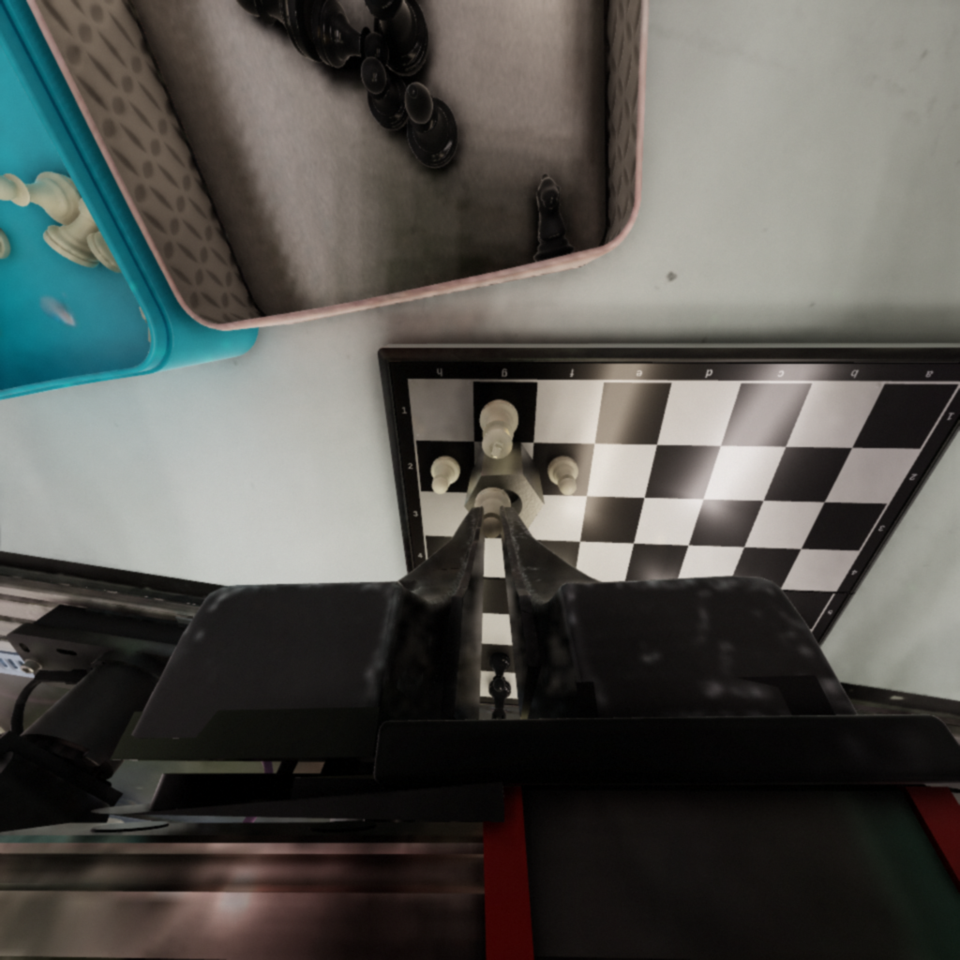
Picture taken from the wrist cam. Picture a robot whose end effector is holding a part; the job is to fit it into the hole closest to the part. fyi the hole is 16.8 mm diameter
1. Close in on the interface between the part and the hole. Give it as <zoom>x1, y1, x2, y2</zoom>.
<zoom>440, 460, 540, 560</zoom>
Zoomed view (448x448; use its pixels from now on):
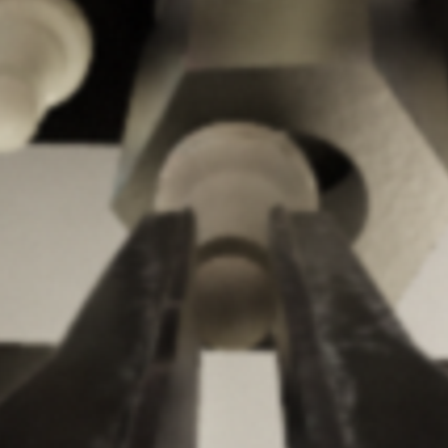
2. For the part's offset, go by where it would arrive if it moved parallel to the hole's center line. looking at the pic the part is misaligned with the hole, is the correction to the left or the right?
to the right
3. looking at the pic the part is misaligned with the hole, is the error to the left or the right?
to the left
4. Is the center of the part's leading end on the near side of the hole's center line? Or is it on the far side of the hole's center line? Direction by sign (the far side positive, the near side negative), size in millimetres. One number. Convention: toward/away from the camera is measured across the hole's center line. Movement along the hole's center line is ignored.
-3
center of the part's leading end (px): [237, 190]
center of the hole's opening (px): [286, 204]
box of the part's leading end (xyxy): [159, 119, 316, 258]
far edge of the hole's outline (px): [282, 273]
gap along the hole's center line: 3 mm
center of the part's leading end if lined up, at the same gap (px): [286, 218]
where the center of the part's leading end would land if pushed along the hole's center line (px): [238, 177]
